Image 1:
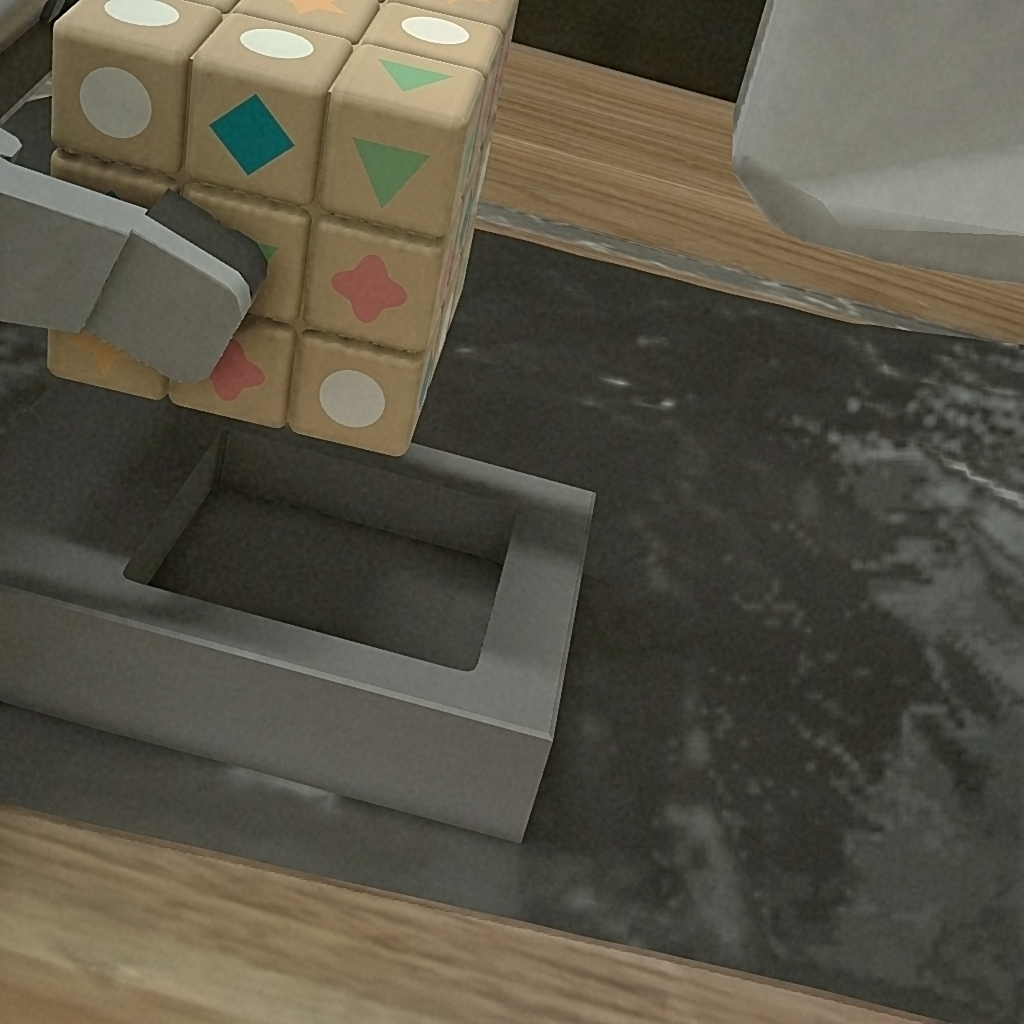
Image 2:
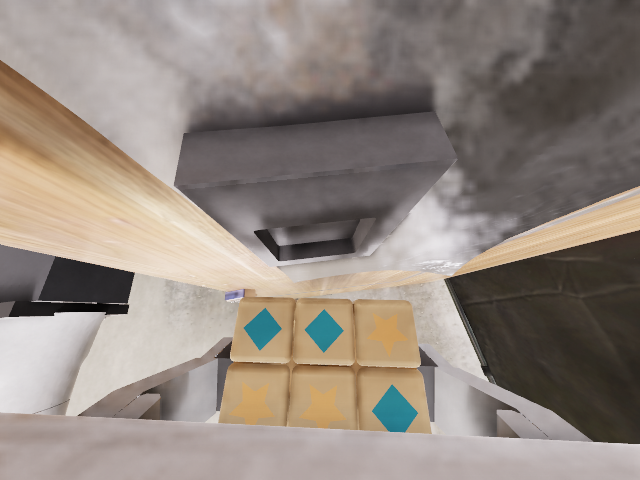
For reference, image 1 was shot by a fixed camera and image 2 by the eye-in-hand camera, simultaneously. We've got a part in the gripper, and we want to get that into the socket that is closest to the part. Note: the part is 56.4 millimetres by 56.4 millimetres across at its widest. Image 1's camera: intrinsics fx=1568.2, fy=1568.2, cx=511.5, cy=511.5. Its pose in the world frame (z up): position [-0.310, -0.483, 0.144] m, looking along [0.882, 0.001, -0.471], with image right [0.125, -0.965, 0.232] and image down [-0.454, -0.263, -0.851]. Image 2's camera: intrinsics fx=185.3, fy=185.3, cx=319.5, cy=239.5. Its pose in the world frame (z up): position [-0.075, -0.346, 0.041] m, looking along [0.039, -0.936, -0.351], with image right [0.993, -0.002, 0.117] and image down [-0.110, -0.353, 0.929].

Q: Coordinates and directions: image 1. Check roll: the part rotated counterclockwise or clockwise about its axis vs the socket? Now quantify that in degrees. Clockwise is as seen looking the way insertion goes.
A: 1° counterclockwise
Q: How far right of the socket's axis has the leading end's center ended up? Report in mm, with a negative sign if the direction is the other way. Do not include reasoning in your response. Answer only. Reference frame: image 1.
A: -17.7
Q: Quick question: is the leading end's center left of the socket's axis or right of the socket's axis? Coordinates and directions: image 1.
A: Left
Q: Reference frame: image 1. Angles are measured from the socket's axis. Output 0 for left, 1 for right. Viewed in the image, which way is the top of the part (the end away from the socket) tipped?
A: 0
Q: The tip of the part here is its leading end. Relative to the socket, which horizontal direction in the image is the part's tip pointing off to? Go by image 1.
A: Right
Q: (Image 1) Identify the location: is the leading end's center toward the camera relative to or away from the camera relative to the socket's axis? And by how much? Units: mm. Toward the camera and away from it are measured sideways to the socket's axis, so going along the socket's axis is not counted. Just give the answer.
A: 3.1 mm away
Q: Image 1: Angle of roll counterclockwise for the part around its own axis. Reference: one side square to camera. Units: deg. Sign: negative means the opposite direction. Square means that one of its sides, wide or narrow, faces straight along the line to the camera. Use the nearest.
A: -11
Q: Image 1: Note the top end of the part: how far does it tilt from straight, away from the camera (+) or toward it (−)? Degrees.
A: -8°
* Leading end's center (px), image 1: [271, 332]
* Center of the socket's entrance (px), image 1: [337, 539]
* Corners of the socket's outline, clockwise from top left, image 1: [223, 427], [519, 507], [474, 674], [117, 577]
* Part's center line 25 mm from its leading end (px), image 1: [286, 196]
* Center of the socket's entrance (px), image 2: [316, 244]
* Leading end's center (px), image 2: [324, 302]
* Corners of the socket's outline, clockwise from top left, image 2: [251, 230], [377, 217], [355, 252], [278, 261]
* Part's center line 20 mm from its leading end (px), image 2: [324, 352]
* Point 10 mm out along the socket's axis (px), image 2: [318, 260]
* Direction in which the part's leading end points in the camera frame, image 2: [0.02, -0.93, 0.38]
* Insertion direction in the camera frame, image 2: [-0.12, -0.93, 0.35]
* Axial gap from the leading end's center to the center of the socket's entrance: 34.9 mm
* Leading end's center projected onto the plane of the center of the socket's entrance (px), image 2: [316, 233]
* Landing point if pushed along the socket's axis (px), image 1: [239, 511]
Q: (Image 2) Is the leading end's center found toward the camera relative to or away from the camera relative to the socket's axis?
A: Toward
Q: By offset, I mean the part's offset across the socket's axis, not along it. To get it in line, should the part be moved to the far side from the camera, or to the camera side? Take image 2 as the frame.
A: To the far side from the camera, 17.9 mm.
